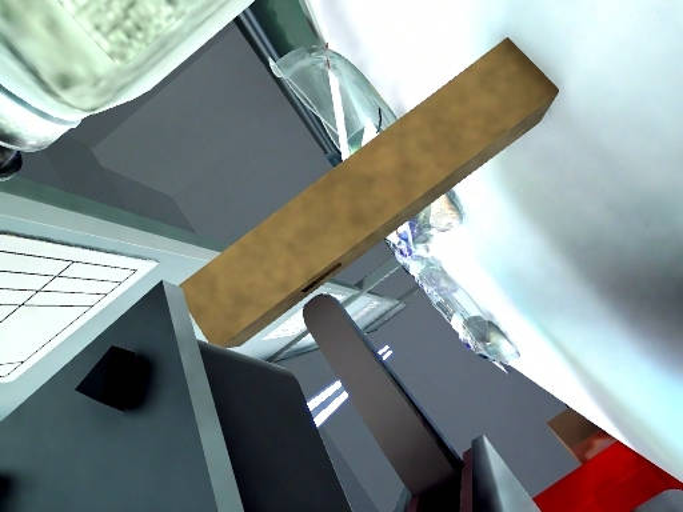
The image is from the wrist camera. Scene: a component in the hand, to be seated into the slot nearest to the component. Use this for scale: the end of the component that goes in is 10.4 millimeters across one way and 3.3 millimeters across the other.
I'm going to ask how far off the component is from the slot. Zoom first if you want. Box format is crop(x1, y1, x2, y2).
crop(200, 210, 430, 440)
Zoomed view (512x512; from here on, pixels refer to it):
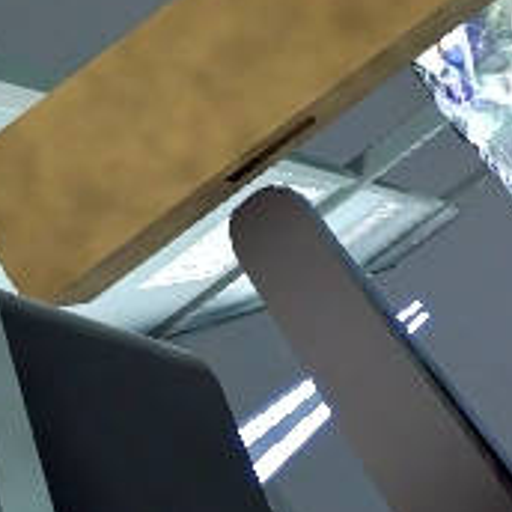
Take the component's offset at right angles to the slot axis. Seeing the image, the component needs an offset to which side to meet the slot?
The right
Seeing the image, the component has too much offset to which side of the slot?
The left
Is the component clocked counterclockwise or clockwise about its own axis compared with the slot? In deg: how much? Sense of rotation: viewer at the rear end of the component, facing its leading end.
Counterclockwise, 20°
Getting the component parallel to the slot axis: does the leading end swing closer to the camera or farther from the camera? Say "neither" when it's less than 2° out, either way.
neither
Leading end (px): [251, 197]
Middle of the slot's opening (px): [271, 149]
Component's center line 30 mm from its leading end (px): [414, 431]
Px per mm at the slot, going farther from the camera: 1.9
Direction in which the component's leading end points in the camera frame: [-0.58, -0.78, 0.23]
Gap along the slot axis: 2 mm
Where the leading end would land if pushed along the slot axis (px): [238, 179]
